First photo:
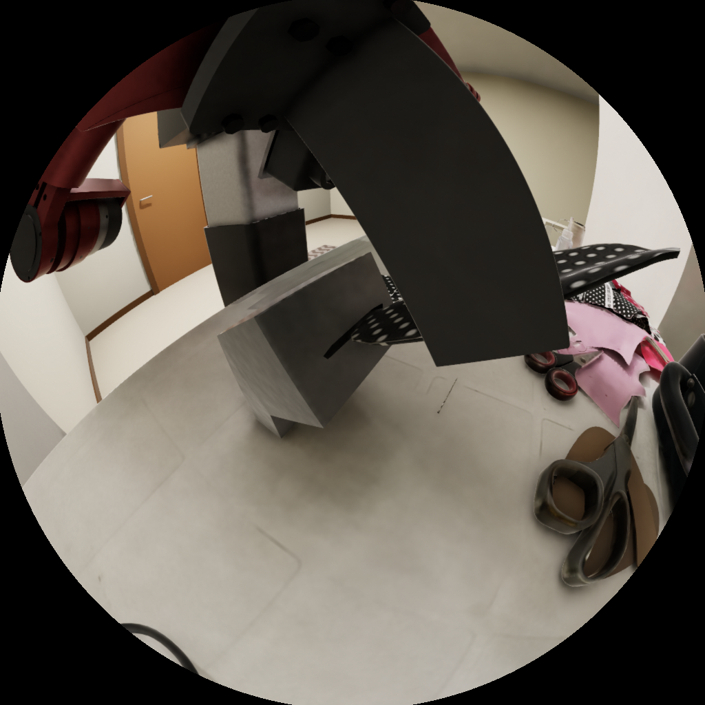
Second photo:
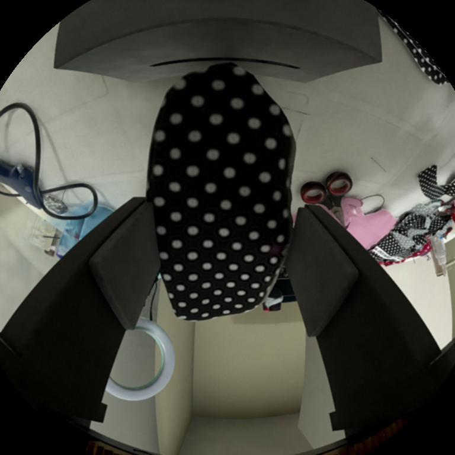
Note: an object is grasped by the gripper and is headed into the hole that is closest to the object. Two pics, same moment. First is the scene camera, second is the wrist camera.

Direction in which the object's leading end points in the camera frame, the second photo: [0.03, -0.88, -0.48]
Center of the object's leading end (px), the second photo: [224, 62]
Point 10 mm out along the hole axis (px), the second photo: [224, 88]
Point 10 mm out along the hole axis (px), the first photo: [376, 322]
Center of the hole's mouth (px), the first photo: [358, 326]
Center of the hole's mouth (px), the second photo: [224, 59]
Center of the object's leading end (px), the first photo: [360, 326]
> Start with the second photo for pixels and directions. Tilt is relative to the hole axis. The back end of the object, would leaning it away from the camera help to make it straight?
Yes
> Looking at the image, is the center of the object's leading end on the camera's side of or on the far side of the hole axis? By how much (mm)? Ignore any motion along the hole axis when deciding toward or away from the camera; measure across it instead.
0 mm
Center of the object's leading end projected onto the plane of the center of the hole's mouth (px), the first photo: [357, 326]
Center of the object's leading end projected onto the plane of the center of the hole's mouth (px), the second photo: [224, 59]
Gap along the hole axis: 1 mm
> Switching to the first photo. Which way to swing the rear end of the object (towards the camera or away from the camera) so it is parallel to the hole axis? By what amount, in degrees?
Away, 2°
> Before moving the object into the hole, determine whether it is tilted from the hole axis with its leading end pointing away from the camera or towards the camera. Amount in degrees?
Away, 2°
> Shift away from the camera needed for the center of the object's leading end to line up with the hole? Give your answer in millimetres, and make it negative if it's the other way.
0
